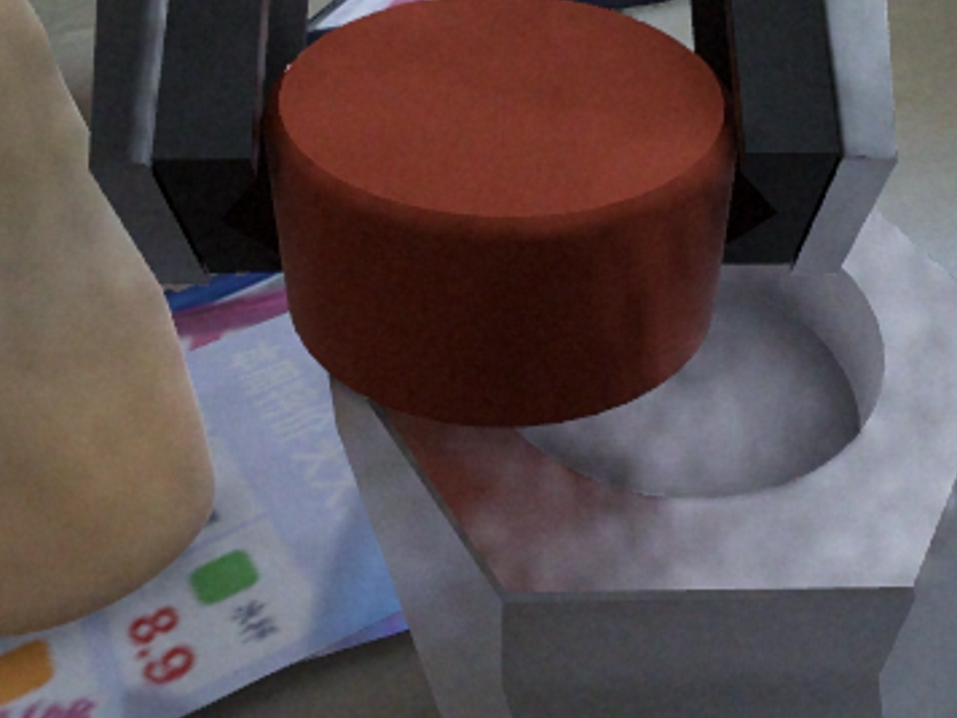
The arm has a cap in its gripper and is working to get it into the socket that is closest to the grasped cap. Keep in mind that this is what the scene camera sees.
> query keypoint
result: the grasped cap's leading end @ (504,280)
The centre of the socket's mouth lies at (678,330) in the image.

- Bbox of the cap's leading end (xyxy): [287, 165, 715, 427]
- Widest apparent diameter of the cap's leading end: 428 px
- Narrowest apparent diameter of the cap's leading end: 261 px
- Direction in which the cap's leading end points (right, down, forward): [-0.05, 0.75, 0.66]
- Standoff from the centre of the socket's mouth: 12.0 mm
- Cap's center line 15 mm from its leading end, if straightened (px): (504,154)
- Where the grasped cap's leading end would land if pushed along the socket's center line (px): (503,365)
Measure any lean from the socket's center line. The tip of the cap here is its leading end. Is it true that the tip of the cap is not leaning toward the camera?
No
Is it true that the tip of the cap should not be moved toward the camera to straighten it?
Yes
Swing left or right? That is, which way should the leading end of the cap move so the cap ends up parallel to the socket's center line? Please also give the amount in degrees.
1° left
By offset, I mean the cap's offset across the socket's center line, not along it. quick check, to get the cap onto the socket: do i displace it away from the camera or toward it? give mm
away from the camera, 6.8 mm
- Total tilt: 7°
